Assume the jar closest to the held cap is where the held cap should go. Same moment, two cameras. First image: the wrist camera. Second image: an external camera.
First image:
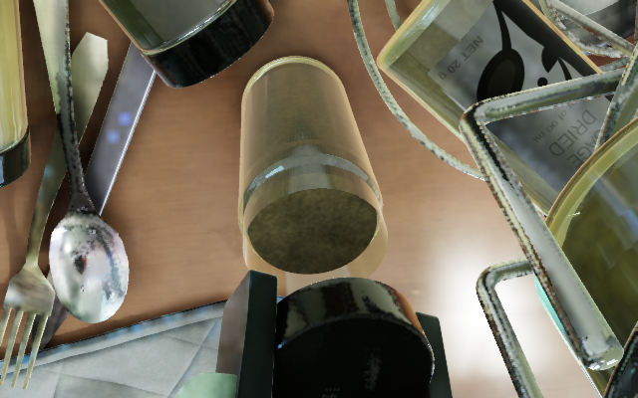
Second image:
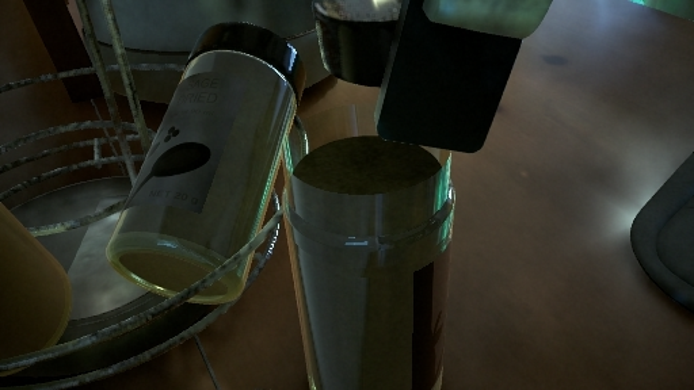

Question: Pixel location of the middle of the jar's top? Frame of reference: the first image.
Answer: (313,227)

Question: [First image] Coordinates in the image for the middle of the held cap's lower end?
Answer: (336,343)

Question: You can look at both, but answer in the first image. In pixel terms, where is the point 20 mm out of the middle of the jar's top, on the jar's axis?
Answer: (320,276)

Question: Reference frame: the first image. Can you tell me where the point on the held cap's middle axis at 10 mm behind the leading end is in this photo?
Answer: (344,373)

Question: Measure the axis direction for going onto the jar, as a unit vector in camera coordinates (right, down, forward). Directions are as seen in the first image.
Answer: [-0.10, -0.58, 0.80]

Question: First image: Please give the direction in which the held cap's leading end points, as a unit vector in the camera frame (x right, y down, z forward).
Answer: [-0.18, -0.49, 0.85]

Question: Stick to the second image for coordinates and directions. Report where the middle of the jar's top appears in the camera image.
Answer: (366,175)

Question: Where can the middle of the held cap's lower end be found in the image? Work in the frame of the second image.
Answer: (418,43)

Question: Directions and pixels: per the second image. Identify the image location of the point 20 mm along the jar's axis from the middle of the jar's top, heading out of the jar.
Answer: (364,102)

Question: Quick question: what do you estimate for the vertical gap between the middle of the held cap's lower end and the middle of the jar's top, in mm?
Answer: 28.9

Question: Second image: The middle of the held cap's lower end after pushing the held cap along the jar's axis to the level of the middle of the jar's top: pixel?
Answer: (415,150)

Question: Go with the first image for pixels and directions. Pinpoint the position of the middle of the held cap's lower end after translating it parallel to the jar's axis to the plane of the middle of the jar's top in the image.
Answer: (323,267)

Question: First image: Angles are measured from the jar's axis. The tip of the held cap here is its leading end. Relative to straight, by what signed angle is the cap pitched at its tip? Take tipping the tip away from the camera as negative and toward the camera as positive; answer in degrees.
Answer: -6°

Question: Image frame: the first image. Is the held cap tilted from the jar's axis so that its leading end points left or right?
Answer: left

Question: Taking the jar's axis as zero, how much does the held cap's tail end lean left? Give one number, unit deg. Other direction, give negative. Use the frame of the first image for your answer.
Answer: -5

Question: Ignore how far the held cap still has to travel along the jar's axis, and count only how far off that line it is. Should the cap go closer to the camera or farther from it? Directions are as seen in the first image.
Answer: Closer

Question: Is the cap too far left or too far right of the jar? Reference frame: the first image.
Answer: right

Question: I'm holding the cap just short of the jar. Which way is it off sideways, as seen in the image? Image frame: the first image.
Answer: Right.

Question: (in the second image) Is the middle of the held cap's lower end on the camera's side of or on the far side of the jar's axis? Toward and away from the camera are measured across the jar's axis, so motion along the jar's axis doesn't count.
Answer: far side
